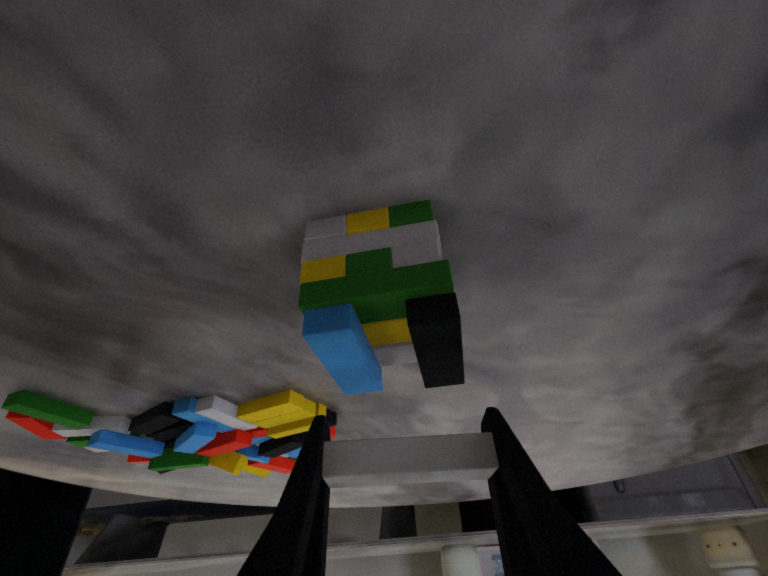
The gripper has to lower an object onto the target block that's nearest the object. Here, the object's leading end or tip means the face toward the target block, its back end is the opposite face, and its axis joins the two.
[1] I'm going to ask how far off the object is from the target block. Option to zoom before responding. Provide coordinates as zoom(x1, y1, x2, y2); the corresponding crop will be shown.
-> zoom(280, 250, 540, 510)
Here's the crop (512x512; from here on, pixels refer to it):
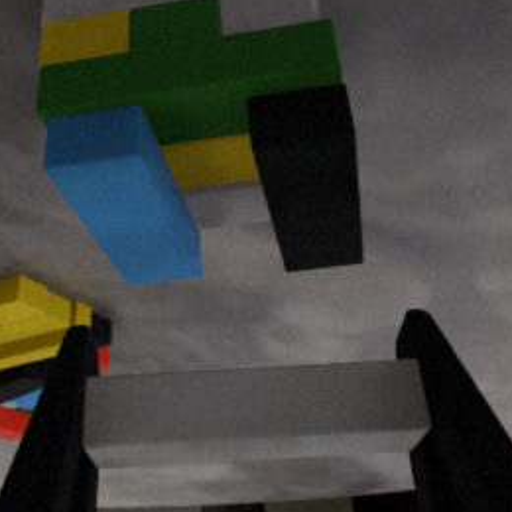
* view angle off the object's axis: 75°
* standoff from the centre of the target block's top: 38.2 mm
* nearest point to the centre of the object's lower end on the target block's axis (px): (229, 375)
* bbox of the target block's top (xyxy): [160, 133, 268, 191]
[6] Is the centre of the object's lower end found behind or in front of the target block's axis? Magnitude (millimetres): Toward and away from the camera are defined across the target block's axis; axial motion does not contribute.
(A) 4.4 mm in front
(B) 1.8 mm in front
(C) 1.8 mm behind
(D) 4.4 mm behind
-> D
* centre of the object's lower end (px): (250, 381)
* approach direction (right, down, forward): [-0.05, -0.80, 0.60]
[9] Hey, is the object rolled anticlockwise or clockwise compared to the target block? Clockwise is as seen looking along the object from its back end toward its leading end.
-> clockwise
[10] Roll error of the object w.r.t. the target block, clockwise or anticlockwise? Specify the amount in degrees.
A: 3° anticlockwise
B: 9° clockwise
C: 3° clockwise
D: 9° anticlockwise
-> B
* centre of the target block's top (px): (216, 164)
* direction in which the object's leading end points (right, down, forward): [-0.05, -0.80, 0.60]
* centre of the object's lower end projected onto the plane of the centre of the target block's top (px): (234, 174)
